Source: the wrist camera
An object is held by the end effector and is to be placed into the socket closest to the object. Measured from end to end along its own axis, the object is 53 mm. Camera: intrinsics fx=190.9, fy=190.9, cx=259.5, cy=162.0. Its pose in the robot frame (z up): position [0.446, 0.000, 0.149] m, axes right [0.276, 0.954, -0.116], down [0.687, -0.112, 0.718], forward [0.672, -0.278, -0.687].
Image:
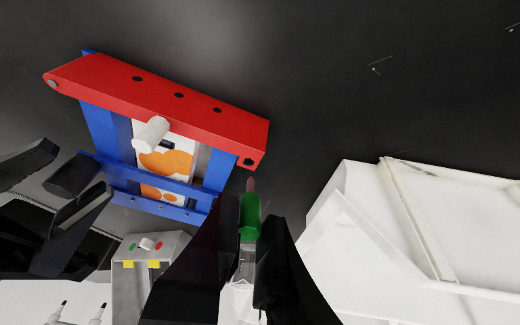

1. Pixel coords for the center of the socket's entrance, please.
(248, 162)

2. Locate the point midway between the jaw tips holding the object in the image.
(249, 214)

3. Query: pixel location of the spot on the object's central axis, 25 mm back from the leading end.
(249, 199)

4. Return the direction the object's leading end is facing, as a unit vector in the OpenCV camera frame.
[0.00, -0.56, 0.83]

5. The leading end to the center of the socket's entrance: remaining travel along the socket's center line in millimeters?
8.4 mm

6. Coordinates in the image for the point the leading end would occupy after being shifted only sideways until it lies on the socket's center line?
(246, 170)

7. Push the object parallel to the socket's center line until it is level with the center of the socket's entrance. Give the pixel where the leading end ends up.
(252, 169)

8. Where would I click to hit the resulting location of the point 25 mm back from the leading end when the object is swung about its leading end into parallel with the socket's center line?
(245, 204)

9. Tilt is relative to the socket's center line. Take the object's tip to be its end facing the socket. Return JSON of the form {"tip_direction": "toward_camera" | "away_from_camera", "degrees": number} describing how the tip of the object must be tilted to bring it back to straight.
{"tip_direction": "toward_camera", "degrees": 13}

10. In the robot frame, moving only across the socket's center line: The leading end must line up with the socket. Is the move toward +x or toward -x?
-x

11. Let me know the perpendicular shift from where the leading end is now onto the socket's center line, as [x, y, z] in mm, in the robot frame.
[-9.0, -0.8, 0.0]

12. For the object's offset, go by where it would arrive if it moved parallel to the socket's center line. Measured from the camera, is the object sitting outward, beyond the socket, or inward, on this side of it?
Outward

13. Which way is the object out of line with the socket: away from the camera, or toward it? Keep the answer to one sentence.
It is out of line away from the camera.

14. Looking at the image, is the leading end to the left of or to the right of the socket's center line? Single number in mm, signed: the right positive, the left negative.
4.7

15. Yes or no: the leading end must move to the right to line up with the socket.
No

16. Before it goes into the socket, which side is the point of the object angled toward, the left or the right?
It's angled toward the left.

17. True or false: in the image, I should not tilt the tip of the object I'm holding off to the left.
True

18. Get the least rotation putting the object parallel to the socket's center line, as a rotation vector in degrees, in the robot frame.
[10, 10, 0]
